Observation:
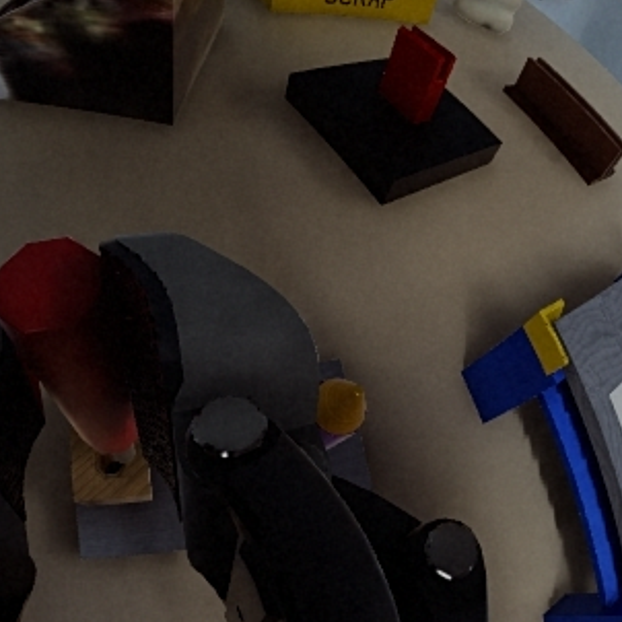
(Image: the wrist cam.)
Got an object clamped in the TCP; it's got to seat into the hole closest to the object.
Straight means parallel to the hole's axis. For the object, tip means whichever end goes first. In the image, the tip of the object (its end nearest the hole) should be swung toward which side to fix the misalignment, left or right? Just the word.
left

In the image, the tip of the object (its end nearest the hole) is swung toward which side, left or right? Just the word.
right

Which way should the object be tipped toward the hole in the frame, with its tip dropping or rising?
rising

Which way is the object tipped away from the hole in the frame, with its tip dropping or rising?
dropping

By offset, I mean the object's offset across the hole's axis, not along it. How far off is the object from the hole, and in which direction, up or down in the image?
3.1 mm up

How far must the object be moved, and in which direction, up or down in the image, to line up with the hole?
3.1 mm down

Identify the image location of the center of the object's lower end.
(124, 453)

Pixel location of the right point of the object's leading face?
(135, 452)

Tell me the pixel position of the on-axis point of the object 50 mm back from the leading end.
(106, 416)

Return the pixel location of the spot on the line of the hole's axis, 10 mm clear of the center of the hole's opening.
(105, 457)

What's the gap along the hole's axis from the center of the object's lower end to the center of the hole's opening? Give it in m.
Can't tell exactly from nearly end-on: probably 0.0000 to 0.0160 m. A look from the side would settle it.

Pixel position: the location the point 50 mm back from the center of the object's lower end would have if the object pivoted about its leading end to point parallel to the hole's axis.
(111, 424)

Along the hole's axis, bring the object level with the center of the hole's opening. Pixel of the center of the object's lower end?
(124, 453)

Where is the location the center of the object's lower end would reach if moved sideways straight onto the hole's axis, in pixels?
(108, 460)

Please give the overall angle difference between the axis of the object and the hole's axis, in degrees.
3 degrees
